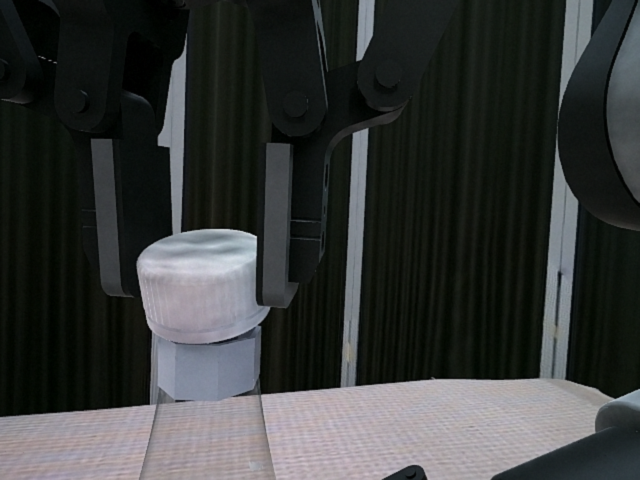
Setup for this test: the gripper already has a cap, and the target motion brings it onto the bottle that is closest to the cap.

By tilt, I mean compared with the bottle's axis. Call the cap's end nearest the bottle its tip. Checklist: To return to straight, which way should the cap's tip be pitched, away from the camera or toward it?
The tip should be pitched 18.2° toward the camera.
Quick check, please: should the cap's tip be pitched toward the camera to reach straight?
Yes
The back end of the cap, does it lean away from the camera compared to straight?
No
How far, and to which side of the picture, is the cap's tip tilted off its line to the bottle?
6.3° to the right
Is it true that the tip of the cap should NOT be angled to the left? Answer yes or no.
no
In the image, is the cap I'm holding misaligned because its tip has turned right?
Yes
